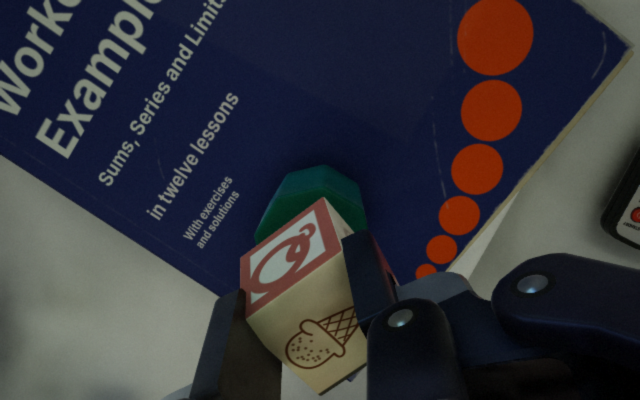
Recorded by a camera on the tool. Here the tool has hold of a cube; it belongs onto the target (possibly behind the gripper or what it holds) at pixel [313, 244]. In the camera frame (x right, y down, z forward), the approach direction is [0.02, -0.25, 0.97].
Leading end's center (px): (314, 263)
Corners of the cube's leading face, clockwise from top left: (239, 257), (323, 195), (386, 269), (307, 324)
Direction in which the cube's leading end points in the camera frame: [-0.14, -0.42, 0.90]
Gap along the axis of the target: 28.1 mm
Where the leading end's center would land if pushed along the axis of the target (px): (317, 232)

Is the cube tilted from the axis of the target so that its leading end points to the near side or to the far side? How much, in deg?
Near side, 10 deg

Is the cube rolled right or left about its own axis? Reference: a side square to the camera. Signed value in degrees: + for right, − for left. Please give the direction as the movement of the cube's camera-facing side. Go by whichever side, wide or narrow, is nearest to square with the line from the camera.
-25

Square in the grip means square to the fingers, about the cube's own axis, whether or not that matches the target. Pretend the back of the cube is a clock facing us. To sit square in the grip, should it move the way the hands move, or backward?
It should move the way the hands move, 11°.

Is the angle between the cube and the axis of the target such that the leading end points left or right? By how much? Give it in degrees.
Left, 10 deg

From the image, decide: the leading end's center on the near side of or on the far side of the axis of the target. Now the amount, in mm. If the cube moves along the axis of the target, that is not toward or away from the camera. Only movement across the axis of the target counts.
Near side, 4.4 mm
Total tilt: 14 deg
